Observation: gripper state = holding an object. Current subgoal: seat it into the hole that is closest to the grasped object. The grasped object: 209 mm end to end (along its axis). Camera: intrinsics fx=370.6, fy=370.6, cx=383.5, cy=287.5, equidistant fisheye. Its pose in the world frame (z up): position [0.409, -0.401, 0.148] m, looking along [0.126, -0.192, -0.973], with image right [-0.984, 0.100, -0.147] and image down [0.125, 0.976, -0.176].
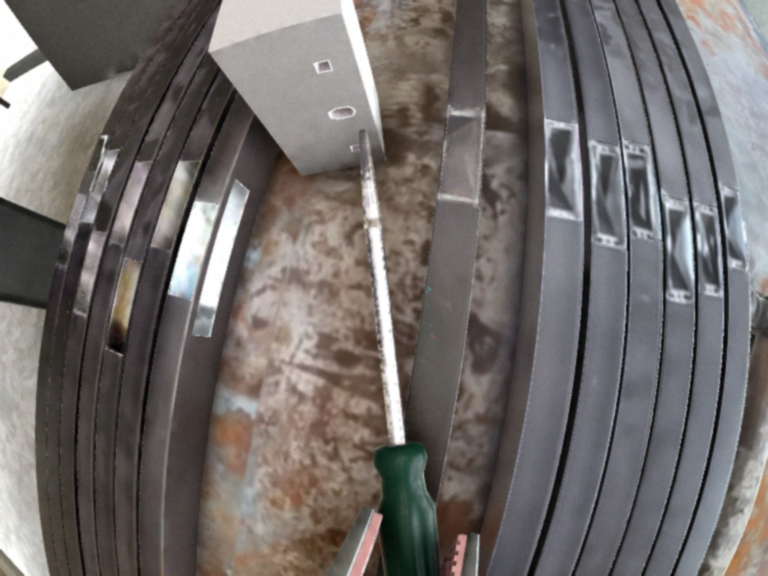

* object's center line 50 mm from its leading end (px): (374, 236)
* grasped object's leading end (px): (362, 129)
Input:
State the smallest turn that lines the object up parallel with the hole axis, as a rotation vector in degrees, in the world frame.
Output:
[-2, 0, -1]
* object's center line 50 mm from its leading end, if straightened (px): (373, 238)
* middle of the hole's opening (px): (342, 113)
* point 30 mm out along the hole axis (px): (345, 169)
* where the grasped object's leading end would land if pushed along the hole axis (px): (360, 107)
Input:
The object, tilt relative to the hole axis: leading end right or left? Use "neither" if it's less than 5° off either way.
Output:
neither
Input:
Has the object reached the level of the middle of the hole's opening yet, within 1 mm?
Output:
no
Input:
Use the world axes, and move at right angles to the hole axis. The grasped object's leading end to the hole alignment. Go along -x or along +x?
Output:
+x
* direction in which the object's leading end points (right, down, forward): [-0.11, -0.97, 0.22]
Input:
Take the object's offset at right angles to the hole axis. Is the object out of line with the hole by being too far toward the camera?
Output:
Yes
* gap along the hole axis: 12.5 mm
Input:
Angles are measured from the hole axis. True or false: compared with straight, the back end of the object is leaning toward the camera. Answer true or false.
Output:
true
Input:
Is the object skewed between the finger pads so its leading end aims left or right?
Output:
left
